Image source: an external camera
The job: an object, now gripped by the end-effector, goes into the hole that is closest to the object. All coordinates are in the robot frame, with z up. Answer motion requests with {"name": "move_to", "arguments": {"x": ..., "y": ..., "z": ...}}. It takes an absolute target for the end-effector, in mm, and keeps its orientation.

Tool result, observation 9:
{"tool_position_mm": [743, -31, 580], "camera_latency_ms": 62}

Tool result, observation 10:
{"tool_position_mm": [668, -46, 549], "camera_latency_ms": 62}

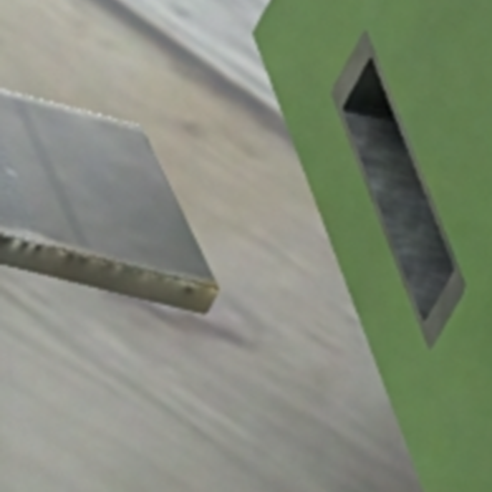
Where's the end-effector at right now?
[668, -46, 549]
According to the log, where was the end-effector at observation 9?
[743, -31, 580]
